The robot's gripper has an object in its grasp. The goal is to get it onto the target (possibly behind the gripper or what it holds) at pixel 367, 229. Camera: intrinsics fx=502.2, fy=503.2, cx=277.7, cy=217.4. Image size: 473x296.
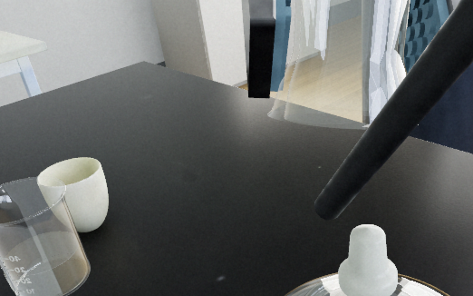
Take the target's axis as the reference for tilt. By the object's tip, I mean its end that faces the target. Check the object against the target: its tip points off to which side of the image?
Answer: Left

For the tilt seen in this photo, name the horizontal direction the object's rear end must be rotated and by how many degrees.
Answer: Left, 6°

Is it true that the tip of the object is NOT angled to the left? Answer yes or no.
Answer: no

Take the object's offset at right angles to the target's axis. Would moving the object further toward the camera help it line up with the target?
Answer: No

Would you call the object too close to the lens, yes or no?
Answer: Yes

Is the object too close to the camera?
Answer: Yes.

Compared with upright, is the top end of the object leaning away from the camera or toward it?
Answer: away

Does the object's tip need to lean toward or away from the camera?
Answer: It needs to lean away from the camera.

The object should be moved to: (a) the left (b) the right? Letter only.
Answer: b

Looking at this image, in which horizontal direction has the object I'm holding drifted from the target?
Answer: To the left.

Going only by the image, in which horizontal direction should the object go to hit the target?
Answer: Rightward
